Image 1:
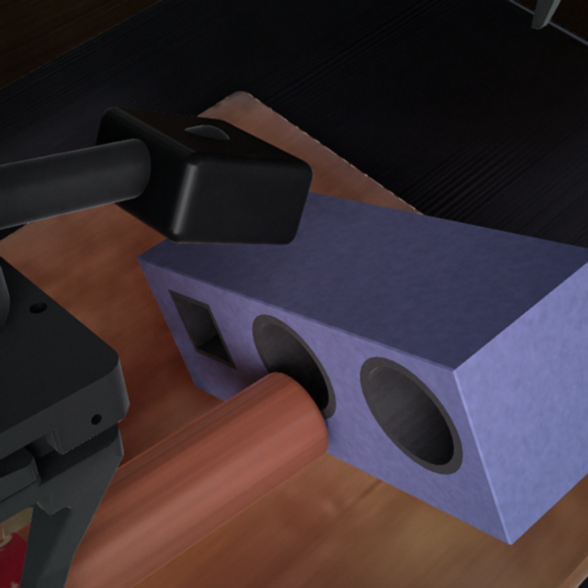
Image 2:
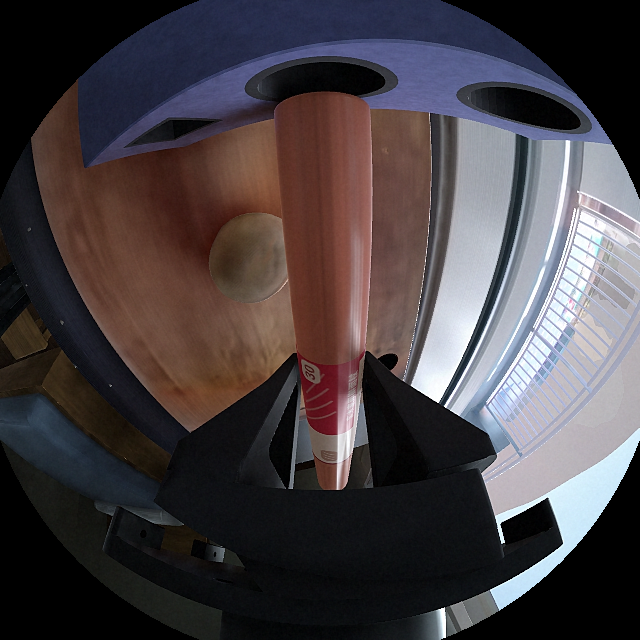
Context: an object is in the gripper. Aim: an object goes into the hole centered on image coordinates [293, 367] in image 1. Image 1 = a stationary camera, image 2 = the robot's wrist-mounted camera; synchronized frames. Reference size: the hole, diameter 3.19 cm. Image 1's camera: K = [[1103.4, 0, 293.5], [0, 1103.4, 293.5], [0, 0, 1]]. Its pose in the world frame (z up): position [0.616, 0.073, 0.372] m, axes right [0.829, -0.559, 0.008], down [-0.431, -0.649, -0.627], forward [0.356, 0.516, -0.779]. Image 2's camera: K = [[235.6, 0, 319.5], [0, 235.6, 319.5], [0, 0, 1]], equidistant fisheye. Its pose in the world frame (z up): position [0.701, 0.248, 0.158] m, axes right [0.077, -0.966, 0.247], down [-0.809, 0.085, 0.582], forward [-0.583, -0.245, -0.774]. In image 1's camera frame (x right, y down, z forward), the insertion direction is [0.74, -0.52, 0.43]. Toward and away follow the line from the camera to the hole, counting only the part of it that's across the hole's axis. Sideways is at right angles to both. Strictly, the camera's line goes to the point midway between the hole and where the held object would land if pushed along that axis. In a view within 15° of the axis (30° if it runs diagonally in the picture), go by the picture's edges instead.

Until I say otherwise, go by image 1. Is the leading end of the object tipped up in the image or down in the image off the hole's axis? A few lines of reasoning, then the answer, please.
Leading end at (298, 413)
50 mm back along its center line: (170, 497)
If it were straight, that would be at (174, 508)
The difference has a component of 11.6 px up in the image
At about 3.38 px/mm, that's 11.6 / 3.38 = 3.4 mm
Its rear end leans asin(3.4 / 50) = 4° that way, so its leading end points down in the image
=> Down

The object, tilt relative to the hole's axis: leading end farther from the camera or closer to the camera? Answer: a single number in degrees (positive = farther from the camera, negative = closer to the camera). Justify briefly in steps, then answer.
If it were straight, the object would be seen about 68° from end-on
It's seen about 65° from end-on
Its rear end leans 68 - 65 = 3° closer to the camera, so its leading end points farther from the camera
=> 3

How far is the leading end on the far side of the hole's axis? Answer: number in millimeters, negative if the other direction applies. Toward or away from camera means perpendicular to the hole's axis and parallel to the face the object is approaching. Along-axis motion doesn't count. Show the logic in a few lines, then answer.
Image 1: leading end at (298, 413), hole at (293, 367)
Image 2: leading end at (321, 105), hole at (321, 84)
Let g be the gap along the axis, d the offset away from image 1's camera, and s the offset downward in image 1
s ≈ 12.5 mm
In image 1 it looks 7.2 mm out along the axis: 0.92 g + 0.39 d - 0.01 s = 7.2
In image 2 it looks -0.5 mm across the axis (right is positive): -0.67 d + 0.74 s = -0.5
Solving: g = 1.8 mm, d = 14.6 mm
=> 14.6

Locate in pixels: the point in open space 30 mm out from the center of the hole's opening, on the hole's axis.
(217, 423)

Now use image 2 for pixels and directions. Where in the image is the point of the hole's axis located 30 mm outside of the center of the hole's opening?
(328, 187)

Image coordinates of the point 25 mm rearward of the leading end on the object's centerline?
(325, 173)

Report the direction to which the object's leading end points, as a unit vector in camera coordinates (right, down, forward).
[-0.05, -0.84, -0.54]

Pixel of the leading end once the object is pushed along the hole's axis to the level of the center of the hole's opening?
(321, 101)

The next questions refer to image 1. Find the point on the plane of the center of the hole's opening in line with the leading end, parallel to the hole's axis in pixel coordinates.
(302, 410)

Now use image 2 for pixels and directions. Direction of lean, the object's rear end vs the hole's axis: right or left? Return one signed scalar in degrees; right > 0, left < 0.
-1

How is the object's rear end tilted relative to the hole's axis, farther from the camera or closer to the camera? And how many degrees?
5° closer
